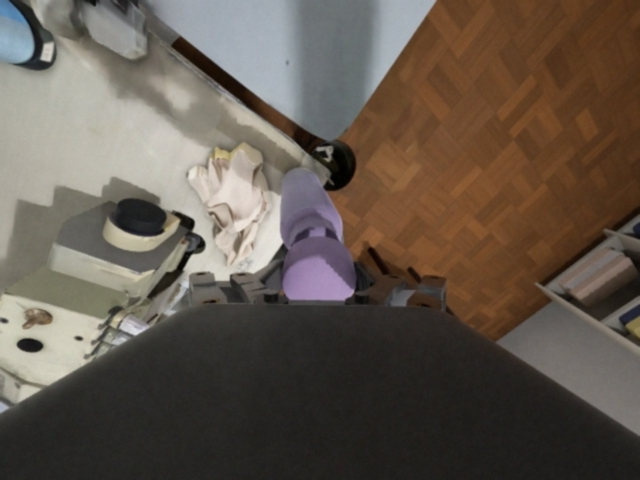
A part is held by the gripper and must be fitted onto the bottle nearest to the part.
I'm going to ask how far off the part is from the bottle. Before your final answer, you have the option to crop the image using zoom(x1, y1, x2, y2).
zoom(240, 180, 370, 310)
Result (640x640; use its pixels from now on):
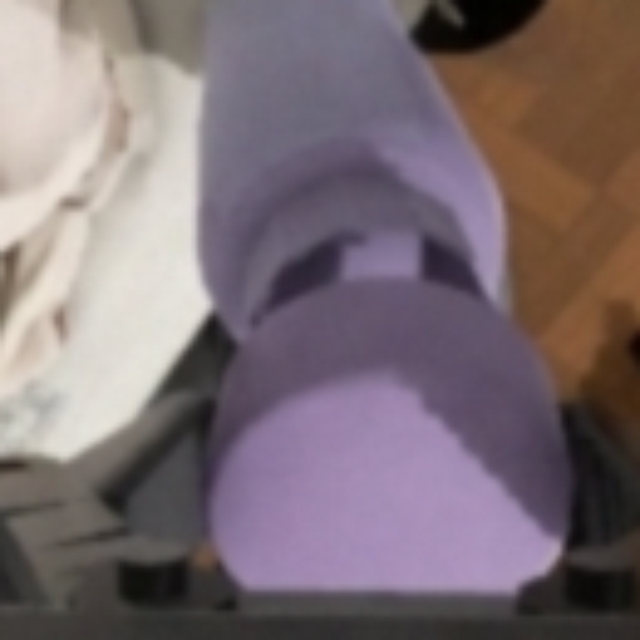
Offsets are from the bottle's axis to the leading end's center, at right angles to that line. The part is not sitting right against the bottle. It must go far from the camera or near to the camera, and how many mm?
Far from the camera, by 3 mm.
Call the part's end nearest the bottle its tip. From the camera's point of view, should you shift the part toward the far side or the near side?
The far side
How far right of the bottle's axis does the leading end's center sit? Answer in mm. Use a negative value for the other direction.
-1
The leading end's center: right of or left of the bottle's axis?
left
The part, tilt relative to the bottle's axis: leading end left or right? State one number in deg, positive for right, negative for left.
8.6
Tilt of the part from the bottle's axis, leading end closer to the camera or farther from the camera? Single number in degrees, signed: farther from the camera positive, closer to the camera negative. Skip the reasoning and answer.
-2.3
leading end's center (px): (387,414)
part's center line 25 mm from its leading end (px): (386,520)
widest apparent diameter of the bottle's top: 258 px
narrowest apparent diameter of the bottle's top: 218 px
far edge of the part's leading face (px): (418,533)
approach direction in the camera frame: [-0.14, -0.47, 0.87]
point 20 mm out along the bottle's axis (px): (392,399)
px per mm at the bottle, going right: 5.2
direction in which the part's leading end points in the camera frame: [0.00, -0.53, 0.85]
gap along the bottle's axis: 28 mm
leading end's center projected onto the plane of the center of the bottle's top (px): (367,331)
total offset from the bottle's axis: 3 mm
